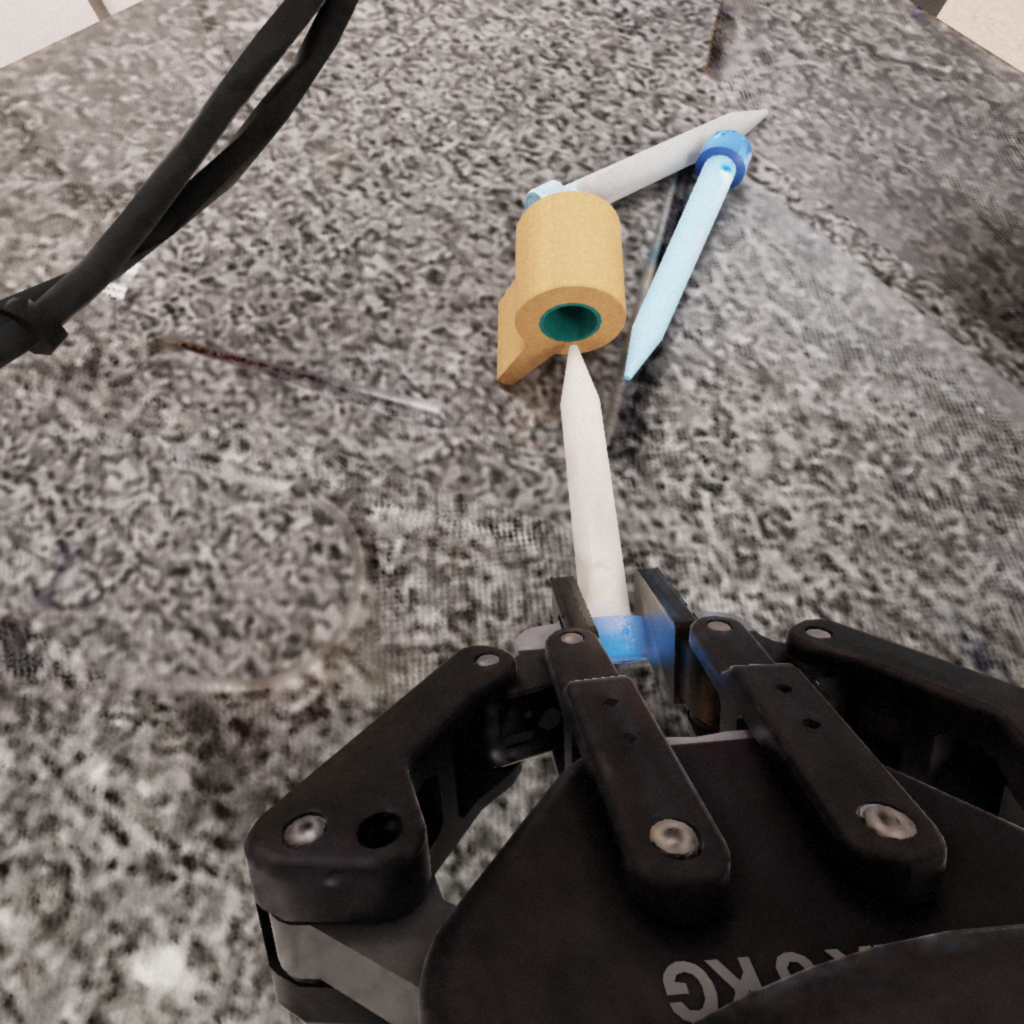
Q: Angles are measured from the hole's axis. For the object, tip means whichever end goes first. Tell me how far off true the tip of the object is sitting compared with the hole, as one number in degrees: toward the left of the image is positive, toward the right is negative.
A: 4°
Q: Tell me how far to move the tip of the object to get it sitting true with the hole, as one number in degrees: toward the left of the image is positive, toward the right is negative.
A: -4°
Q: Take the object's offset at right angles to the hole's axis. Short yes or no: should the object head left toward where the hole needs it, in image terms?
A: Yes
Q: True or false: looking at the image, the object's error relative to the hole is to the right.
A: True
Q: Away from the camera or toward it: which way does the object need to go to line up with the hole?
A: toward
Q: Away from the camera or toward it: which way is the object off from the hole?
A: away
